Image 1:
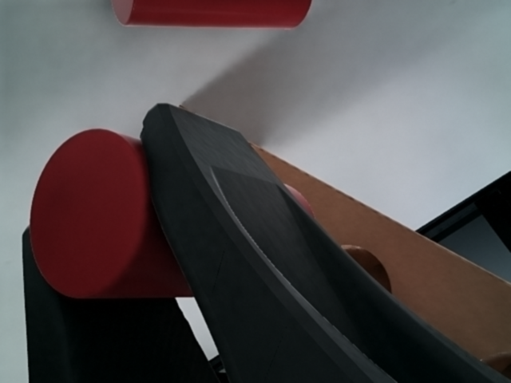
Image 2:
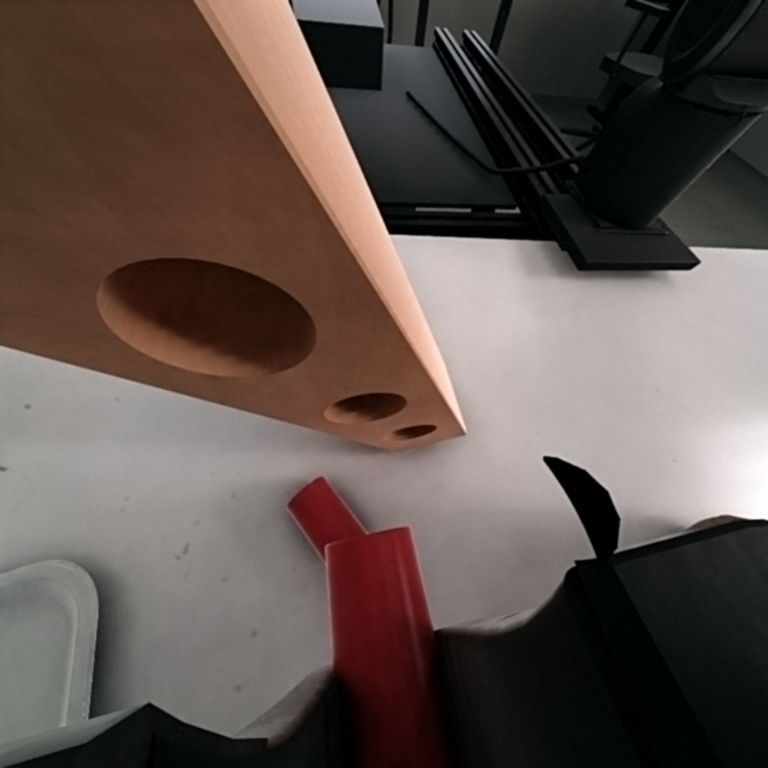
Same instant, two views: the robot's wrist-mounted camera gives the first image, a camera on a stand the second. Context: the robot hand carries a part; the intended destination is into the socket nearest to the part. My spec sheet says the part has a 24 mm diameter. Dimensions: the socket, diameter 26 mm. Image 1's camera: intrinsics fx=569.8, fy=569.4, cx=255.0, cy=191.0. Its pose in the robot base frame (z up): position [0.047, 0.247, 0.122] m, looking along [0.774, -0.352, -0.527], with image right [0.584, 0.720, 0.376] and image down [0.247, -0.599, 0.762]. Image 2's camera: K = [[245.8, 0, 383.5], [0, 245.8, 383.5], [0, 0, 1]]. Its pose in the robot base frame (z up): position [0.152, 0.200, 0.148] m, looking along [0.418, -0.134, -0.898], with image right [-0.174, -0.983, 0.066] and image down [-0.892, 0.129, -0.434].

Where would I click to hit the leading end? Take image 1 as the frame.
(267, 238)
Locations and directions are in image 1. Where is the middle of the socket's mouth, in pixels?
(343, 295)
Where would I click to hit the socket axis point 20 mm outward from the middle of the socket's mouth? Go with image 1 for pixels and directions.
(301, 286)
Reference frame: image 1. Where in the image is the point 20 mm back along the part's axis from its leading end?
(209, 229)
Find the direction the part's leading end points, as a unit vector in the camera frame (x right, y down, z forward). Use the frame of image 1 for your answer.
[0.55, 0.15, 0.82]
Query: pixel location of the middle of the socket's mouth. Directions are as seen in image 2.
(366, 410)
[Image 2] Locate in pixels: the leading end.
(368, 534)
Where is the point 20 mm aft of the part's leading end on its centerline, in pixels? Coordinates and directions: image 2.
(382, 631)
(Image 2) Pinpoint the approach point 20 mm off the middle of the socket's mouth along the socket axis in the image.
(376, 476)
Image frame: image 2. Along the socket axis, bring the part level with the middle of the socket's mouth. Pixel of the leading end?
(353, 419)
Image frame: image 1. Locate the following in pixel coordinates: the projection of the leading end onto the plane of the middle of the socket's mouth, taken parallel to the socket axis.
(343, 262)
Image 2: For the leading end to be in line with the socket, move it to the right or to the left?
right
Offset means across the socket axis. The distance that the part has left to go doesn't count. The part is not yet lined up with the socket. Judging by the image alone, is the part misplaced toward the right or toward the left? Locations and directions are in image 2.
Toward the left
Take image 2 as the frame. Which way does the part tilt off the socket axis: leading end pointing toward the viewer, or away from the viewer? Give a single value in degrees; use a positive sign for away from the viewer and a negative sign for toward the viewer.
6.6
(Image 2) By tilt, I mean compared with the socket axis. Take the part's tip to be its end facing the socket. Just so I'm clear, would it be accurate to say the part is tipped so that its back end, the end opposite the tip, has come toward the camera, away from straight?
Yes
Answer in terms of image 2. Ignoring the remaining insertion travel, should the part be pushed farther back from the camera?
No.
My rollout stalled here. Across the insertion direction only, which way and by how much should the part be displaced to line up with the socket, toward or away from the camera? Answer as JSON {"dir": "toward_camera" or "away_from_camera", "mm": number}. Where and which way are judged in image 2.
{"dir": "toward_camera", "mm": 7}
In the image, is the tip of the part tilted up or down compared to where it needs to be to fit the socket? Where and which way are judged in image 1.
up
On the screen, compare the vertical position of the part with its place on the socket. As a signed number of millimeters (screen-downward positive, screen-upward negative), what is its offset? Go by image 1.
-8 mm
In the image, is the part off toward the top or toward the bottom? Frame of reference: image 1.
Top
